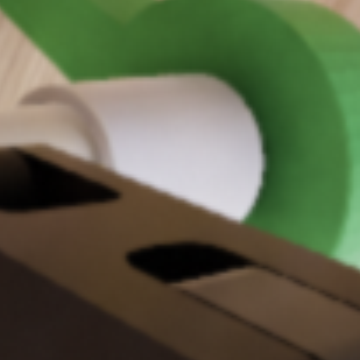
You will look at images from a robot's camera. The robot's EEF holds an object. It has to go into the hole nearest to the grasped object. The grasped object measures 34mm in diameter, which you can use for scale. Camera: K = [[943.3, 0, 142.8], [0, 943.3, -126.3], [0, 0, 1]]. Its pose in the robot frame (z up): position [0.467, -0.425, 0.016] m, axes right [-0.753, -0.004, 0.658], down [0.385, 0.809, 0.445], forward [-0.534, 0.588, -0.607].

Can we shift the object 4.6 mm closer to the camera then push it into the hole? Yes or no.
No. That move goes the wrong way. Tilt the object's tail end 5° closer to the camera, pivoting on its leading end. Shift the object 4.6 mm farther from the camera. Then slide it straight in.
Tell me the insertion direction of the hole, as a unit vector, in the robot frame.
[-0.82, 0.57, 0.00]
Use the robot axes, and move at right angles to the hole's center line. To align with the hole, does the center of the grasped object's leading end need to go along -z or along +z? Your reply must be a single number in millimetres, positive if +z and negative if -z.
-3.0
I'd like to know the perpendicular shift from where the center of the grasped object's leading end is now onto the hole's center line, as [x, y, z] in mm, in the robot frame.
[2.0, 2.9, -3.0]
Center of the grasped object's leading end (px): (201, 152)
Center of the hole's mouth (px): (200, 154)
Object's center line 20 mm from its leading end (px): (138, 162)
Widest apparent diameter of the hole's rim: 159 px
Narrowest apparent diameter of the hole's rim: 124 px
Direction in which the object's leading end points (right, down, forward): [0.68, 0.10, 0.72]
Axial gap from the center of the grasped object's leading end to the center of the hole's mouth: 5.8 mm
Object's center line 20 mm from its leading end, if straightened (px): (145, 160)
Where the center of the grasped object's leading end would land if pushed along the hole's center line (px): (216, 149)
